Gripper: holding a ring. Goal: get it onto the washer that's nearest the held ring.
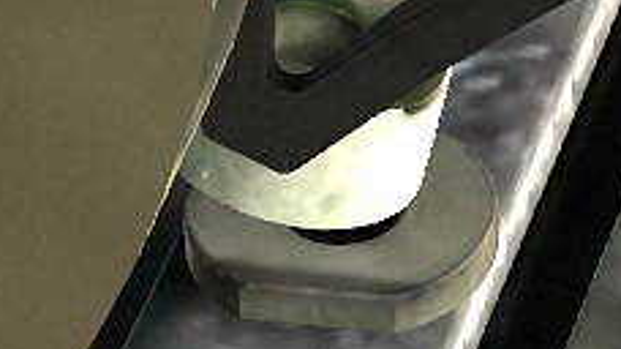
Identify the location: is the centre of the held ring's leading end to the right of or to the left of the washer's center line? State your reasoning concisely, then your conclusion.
Lower end at (287, 149), washer at (341, 205)
Gap along the axis ≈ 8.5 mm
Pushed straight on, it lands at (289, 195)
Its miss has a component of 51.0 px to the left
Scale that way ≈ 6.81 px/mm
Offset = 51.0 / 6.81 = 7.5 mm
Final answer: left
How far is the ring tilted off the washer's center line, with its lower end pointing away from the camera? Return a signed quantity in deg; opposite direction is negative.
-4
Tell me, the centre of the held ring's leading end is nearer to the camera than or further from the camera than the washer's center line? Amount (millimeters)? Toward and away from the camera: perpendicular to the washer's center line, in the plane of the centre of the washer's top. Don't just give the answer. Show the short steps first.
Lower end at (287, 149), washer at (341, 205)
Gap along the axis ≈ 8.5 mm
Pushed straight on, it lands at (289, 195)
Its miss has a component of 12.9 px further from the camera
Scale that way ≈ 4.25 px/mm
Offset = 12.9 / 4.25 = 3.0 mm
Final answer: further, 3.0 mm
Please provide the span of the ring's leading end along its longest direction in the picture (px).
275 px
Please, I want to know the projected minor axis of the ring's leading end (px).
151 px
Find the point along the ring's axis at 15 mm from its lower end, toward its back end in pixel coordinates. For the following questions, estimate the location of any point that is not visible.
(309, 65)
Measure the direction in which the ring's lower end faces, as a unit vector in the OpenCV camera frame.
[-0.22, 0.82, 0.54]
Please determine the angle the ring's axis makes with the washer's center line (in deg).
15°
